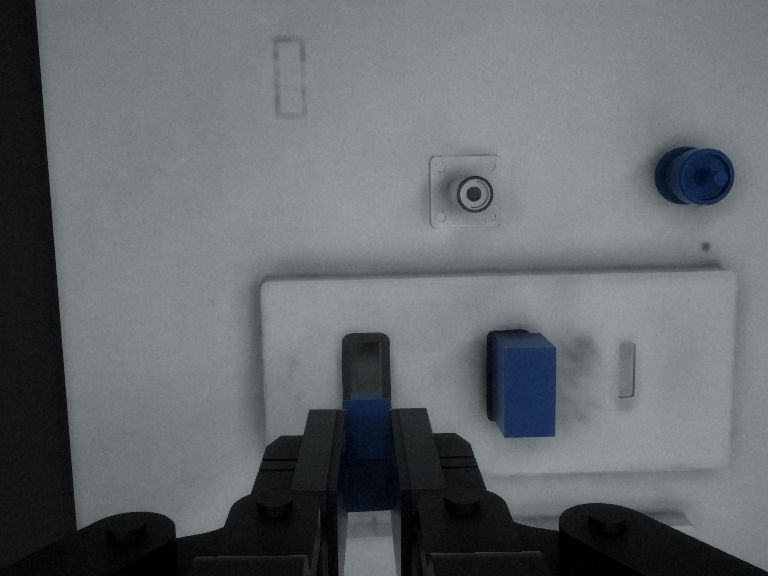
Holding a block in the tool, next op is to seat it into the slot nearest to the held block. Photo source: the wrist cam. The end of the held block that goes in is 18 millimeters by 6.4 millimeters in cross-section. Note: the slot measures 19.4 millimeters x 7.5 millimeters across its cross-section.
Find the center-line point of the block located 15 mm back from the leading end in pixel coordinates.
(368, 460)

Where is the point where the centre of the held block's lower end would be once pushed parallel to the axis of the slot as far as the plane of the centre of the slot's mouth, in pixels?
(365, 390)

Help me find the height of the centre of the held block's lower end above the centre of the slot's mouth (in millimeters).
32.8

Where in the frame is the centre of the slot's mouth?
(366, 380)

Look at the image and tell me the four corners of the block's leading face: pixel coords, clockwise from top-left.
(350, 392), (381, 390), (385, 474), (355, 475)

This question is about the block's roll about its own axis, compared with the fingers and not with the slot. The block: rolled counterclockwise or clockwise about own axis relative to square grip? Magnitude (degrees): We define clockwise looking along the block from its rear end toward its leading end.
2 degrees counterclockwise

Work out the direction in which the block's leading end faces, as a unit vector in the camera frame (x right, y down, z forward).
[-0.02, -0.17, 0.99]

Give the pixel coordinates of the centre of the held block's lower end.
(368, 433)

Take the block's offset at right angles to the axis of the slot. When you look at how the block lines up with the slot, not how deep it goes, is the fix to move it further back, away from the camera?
No

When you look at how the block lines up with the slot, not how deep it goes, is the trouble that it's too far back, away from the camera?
Yes

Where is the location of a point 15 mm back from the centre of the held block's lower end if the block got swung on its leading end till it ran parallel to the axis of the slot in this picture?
(370, 459)

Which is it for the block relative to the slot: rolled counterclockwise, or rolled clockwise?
Counterclockwise

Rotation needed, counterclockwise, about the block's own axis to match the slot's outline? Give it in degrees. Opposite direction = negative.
-2

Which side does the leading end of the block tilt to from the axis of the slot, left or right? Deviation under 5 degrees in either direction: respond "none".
none
